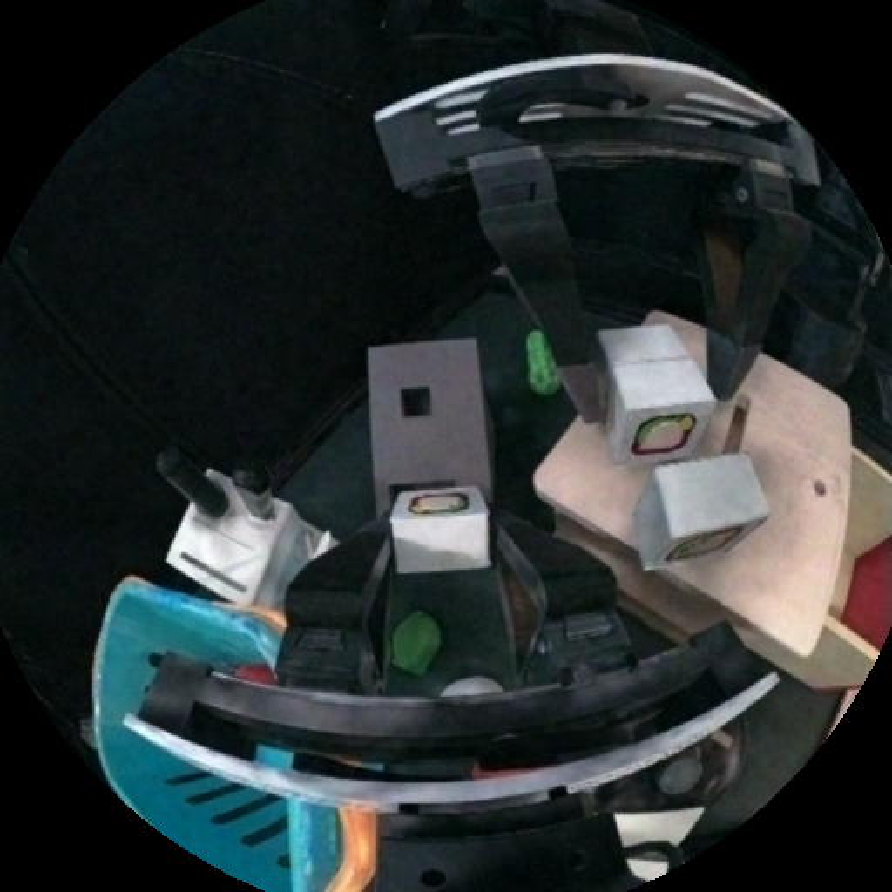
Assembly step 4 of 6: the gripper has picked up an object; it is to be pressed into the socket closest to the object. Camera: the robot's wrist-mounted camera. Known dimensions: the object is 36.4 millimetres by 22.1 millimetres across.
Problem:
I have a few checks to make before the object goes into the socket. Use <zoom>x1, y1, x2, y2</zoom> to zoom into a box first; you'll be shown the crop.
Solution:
<zoom>370, 410, 550, 590</zoom>
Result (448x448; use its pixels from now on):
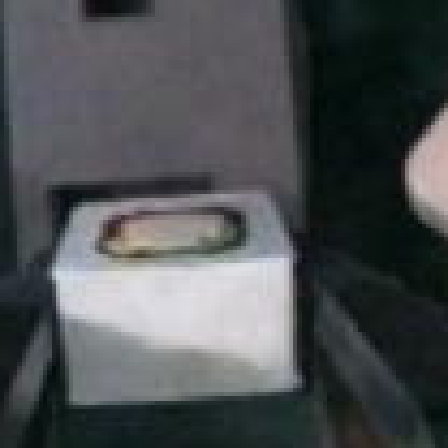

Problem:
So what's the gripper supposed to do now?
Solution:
Swing the object's back end 13° toward the top of the picture, pivoting on its leading end. Shift the object 10.1 mm to the left. Then push it straight in.

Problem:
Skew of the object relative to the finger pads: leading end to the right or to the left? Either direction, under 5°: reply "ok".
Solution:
ok

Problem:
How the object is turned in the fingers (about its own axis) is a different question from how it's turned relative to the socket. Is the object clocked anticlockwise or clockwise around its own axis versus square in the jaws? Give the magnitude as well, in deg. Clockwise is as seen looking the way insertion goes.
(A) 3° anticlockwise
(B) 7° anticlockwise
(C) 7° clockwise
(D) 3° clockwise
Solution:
A
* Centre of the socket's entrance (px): (133, 232)
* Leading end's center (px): (175, 252)
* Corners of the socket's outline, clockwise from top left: (47, 186), (212, 173), (220, 278), (56, 289)
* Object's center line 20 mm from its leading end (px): (176, 293)
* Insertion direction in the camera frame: [-0.01, 0.08, 1.00]
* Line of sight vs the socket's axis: 6°
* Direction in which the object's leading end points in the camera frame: [-0.03, -0.15, 0.99]

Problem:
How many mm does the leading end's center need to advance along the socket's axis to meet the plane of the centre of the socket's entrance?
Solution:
Hard to tell when looking along the axis: probably 25 to 45 mm. A side view would settle it.
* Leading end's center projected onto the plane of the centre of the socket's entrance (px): (176, 234)
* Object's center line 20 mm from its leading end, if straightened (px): (173, 266)
